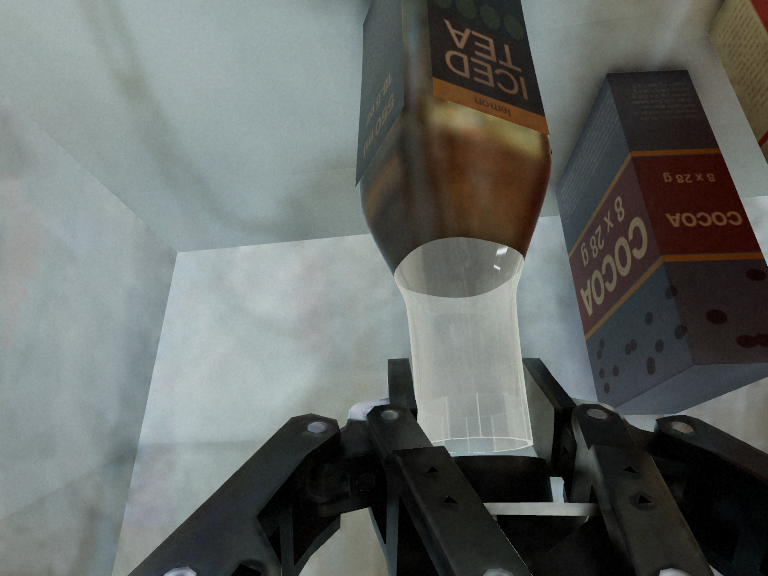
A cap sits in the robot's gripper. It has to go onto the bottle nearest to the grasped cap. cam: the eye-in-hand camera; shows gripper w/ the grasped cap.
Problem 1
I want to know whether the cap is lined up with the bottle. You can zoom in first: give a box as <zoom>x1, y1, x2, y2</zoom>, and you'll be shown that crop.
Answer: <zoom>360, 350, 560, 550</zoom>
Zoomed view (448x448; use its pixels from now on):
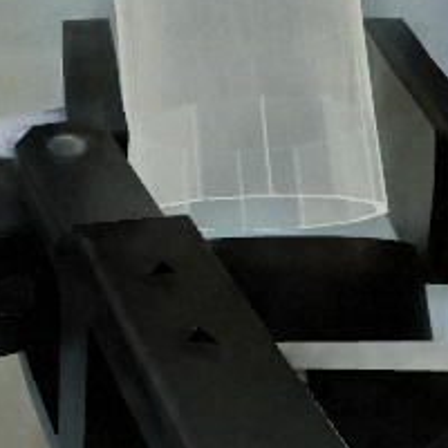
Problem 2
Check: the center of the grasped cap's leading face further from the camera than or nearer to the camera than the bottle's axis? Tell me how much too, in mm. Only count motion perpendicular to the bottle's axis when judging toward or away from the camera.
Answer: Unclear from this view: probably between 3 mm nearer and 7 mm further. I'd look again from closer, or from another side.
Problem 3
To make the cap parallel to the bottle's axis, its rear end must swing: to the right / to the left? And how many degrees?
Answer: right, 0.4°
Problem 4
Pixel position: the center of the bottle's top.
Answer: (255, 215)
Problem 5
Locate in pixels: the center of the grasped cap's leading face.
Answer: (260, 252)
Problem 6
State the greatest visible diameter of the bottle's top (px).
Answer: 261 px
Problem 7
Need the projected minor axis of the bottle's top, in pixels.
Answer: 34 px
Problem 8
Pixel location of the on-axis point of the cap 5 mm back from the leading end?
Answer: (263, 292)
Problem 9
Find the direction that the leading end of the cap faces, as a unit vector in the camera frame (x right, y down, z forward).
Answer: [-0.01, -0.91, 0.43]
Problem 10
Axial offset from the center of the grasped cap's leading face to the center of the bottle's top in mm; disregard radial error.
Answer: 5 mm
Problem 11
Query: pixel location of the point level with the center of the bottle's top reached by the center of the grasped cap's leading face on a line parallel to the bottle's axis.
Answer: (256, 213)
